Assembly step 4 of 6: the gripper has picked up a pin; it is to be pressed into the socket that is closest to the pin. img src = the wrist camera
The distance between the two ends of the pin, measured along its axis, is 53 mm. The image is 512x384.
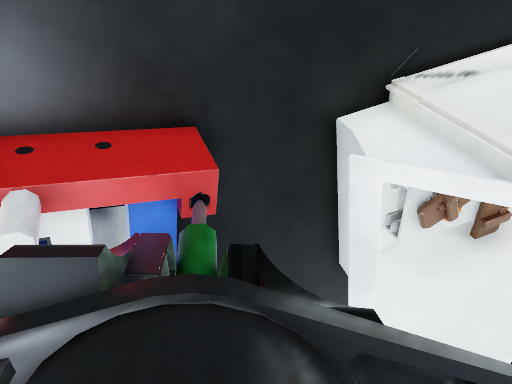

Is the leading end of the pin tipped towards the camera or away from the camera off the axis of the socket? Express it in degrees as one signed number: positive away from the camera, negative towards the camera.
6

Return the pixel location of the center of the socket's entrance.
(199, 202)

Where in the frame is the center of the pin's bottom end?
(199, 202)

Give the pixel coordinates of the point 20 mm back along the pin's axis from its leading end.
(198, 230)

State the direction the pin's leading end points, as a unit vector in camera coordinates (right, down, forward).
[-0.09, -0.54, 0.83]

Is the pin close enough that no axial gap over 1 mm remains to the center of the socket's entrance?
yes

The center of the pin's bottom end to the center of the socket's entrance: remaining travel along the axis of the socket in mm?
0.3 mm

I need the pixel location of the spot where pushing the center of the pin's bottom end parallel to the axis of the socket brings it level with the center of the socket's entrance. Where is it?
(199, 201)

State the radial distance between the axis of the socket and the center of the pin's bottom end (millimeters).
0.2
